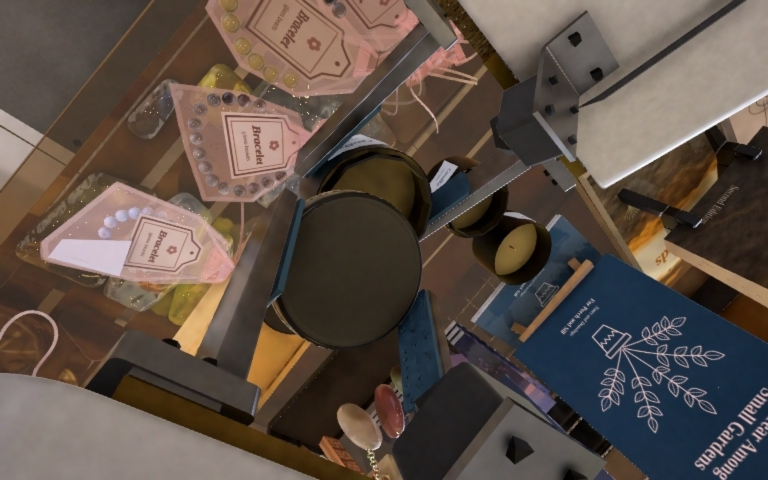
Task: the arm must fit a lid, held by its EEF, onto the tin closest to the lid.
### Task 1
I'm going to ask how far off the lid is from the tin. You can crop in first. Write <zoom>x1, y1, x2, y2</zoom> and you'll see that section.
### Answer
<zoom>140, 80, 510, 450</zoom>
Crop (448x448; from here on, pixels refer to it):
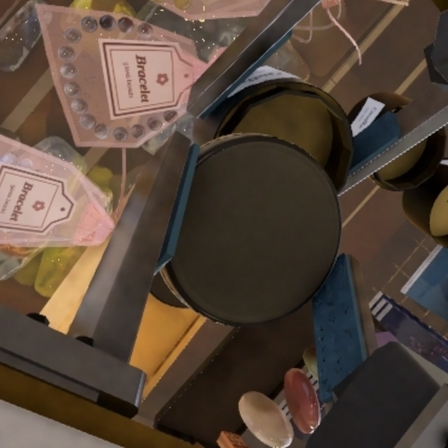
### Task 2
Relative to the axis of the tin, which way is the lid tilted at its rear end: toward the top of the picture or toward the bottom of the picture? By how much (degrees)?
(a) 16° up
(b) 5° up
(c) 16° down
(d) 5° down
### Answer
a
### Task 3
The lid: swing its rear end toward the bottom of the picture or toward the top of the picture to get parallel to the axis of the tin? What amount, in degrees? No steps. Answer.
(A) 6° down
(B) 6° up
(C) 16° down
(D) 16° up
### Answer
C
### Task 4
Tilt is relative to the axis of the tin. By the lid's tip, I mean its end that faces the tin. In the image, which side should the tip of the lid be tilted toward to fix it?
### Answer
Right
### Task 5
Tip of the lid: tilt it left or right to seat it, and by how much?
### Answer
Right by 6°
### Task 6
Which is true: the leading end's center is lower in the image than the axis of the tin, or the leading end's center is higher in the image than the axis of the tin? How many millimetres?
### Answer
lower, 12 mm
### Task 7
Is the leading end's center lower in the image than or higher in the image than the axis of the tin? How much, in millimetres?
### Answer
lower, 12 mm
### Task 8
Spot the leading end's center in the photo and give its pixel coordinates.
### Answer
(249, 228)
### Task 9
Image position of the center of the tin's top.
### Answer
(289, 161)
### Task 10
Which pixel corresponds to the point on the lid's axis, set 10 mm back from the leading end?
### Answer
(259, 233)
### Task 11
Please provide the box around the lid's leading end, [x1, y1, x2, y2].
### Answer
[151, 132, 331, 321]
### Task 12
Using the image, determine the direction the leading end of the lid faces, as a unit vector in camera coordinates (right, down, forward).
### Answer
[-0.43, -0.09, 0.90]
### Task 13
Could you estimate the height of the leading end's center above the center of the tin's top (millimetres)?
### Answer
30 mm
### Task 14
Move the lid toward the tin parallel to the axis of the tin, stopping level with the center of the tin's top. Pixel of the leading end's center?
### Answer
(229, 196)
